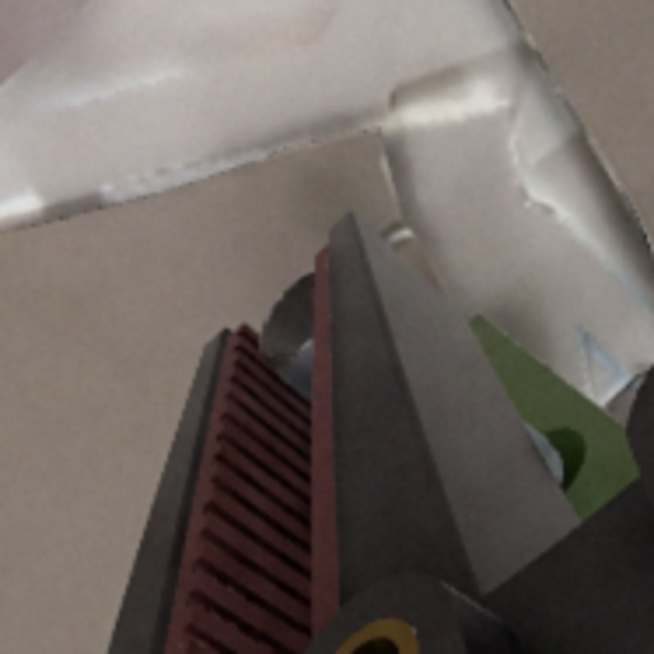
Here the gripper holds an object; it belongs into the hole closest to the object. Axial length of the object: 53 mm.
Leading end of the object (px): [528, 484]
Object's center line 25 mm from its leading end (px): [432, 417]
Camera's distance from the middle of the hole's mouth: 14.7 cm
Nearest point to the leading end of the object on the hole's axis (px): [524, 468]
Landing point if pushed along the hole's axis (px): [536, 492]
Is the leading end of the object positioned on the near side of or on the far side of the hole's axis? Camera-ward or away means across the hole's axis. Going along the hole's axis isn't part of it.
Near side
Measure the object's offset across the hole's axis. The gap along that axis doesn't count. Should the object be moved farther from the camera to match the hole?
Yes
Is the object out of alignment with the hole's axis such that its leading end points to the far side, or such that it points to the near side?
Far side
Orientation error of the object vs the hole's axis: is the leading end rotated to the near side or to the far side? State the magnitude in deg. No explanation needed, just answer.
Far side, 15°
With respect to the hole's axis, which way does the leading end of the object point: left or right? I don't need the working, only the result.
Right
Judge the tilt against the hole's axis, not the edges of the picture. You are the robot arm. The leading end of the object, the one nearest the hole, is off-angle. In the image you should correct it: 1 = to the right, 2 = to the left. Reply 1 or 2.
2
